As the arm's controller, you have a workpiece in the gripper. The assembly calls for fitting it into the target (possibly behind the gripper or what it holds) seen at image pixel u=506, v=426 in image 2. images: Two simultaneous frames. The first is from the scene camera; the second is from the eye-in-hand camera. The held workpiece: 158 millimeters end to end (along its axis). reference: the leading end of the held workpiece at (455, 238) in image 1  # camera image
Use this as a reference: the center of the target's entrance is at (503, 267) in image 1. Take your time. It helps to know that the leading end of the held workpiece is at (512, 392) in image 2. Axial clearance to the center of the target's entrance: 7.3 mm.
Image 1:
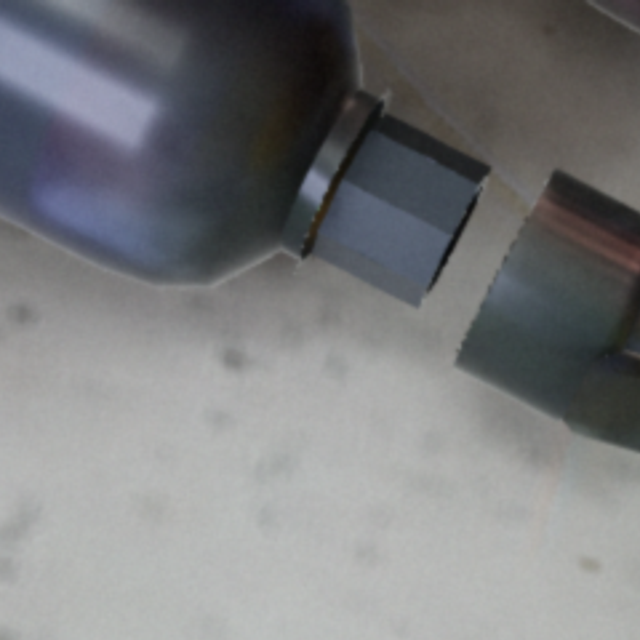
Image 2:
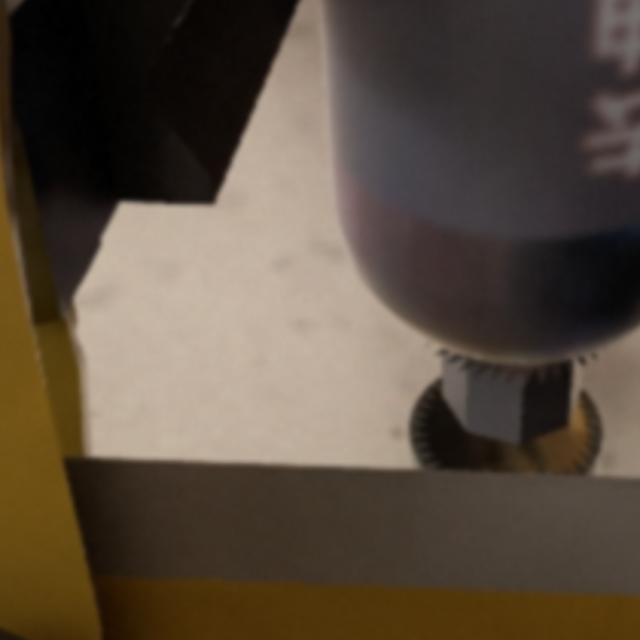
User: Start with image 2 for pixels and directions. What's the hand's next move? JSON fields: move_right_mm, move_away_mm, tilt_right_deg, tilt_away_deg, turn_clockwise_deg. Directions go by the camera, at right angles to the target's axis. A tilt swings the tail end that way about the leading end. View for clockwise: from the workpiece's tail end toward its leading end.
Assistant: {"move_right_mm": -0.7, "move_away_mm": -0.2, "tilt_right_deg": 0, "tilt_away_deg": -1, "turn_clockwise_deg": 0}
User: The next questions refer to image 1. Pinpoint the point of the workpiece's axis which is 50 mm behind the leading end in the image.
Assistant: (112, 61)
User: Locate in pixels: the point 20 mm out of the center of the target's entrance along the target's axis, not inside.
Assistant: (367, 195)
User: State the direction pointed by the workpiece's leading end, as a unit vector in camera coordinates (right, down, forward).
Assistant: [0.89, 0.46, 0.05]
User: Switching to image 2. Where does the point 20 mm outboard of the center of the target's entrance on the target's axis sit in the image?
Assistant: (510, 330)
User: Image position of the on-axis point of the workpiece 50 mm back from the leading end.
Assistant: (525, 107)
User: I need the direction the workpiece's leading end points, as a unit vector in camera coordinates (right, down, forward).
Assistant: [-0.04, 0.82, 0.58]
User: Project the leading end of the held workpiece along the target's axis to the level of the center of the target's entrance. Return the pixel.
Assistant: (510, 425)
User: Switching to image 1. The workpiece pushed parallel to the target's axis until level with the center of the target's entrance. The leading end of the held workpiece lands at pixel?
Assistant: (504, 264)
